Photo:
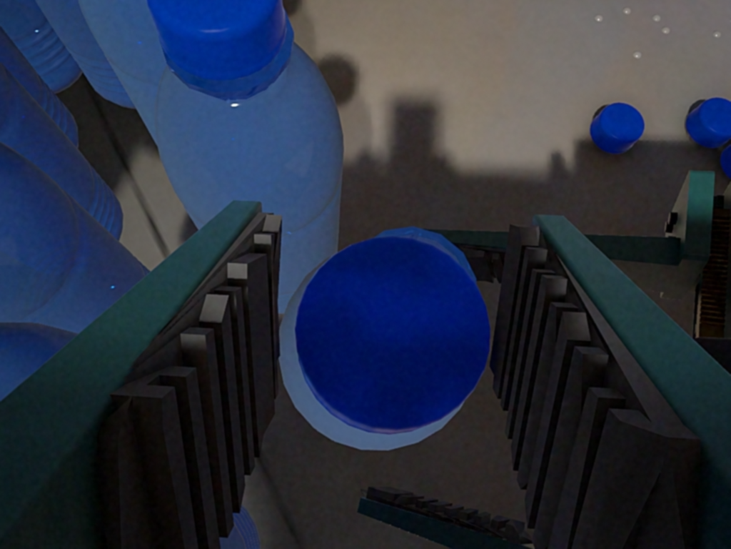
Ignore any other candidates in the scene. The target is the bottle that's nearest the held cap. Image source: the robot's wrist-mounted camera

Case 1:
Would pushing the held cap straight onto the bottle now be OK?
Not yet. Shift the held cap 5.4 mm right and 10.7 mm toward the top of the picture. Then guide it straight on.
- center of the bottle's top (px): (412, 288)
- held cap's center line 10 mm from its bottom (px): (392, 330)
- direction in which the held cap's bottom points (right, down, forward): [-0.05, 0.29, 0.96]
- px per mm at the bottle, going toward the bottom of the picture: 5.3
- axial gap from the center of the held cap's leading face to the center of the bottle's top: 5.5 mm
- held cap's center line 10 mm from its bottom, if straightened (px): (393, 330)
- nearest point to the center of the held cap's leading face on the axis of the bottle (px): (417, 280)
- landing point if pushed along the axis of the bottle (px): (383, 347)
